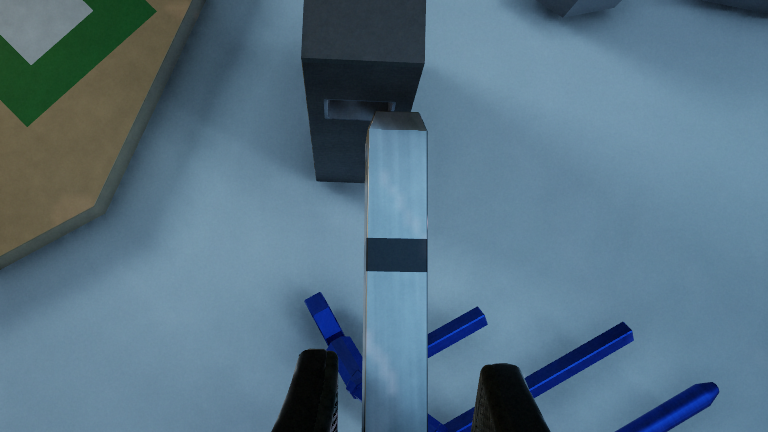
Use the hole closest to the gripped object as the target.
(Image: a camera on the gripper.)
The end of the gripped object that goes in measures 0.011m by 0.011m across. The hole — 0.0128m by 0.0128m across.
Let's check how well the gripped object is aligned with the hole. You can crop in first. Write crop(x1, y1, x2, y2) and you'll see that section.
crop(210, 10, 590, 390)
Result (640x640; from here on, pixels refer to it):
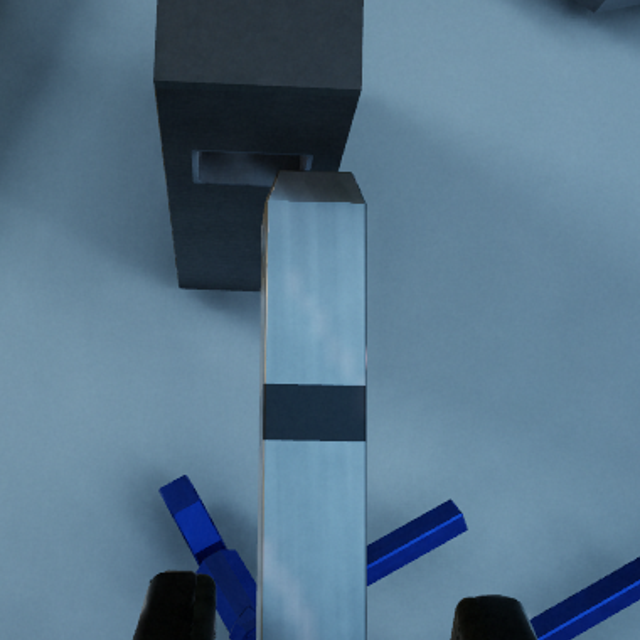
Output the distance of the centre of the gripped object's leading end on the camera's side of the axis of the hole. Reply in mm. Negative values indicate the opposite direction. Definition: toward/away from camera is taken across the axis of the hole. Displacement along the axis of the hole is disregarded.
8.7
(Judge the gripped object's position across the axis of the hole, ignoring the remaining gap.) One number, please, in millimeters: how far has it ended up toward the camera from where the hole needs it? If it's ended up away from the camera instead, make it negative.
+8.7 mm
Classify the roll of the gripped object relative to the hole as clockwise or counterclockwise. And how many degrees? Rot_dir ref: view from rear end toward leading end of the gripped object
Clockwise, 0.5°
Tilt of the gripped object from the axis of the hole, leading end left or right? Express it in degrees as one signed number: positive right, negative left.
-1.1
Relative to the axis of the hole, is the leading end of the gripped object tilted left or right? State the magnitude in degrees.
Left, 1.1°
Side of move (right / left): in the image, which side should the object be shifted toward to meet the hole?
Left
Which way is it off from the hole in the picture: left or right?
Right
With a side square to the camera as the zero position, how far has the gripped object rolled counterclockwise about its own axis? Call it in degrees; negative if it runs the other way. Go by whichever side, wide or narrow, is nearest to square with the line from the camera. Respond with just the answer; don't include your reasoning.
-4.1
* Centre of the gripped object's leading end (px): (312, 181)
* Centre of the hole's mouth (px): (251, 169)
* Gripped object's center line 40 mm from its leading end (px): (310, 539)
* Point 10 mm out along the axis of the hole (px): (248, 251)
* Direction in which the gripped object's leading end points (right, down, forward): [0.01, -0.98, 0.18]
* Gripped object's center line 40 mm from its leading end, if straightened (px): (303, 539)
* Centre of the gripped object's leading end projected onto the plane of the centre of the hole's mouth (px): (313, 149)
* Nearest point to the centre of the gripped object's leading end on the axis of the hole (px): (250, 199)
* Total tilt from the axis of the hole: 1.3°
